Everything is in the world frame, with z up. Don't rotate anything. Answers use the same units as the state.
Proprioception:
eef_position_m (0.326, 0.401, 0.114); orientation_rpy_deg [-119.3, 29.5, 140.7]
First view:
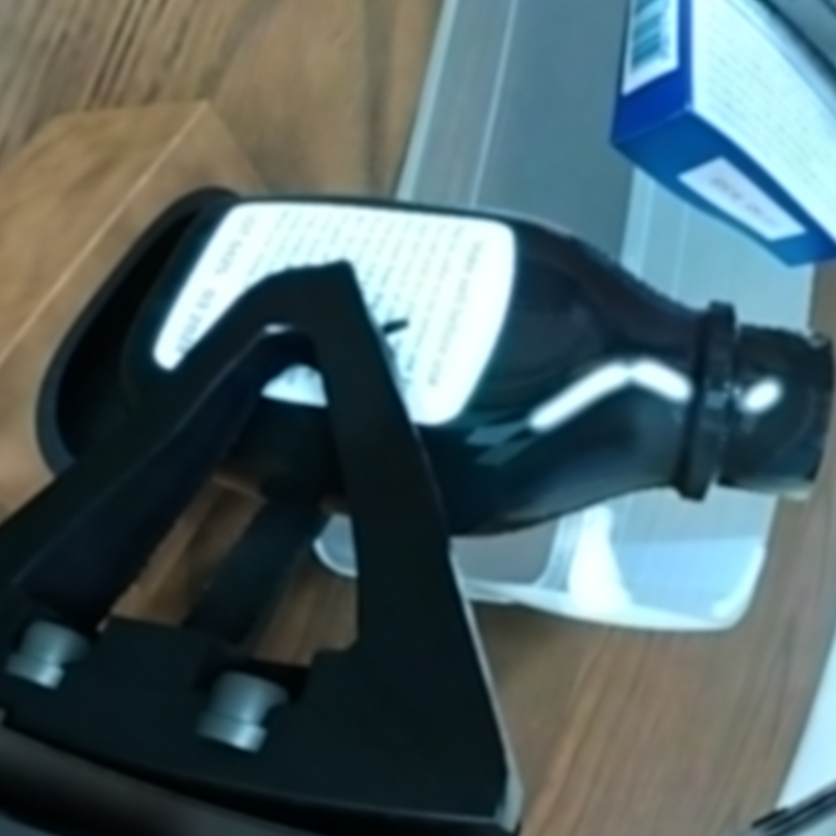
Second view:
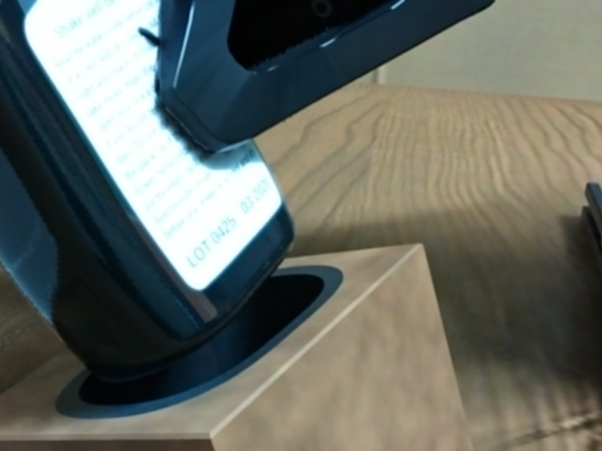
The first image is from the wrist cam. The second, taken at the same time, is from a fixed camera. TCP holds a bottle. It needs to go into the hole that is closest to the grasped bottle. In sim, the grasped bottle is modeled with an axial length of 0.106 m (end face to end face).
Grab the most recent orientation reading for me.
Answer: [-119.3, 29.5, 140.7]
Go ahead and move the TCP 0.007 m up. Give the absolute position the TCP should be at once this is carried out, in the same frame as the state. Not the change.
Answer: (0.326, 0.401, 0.121)
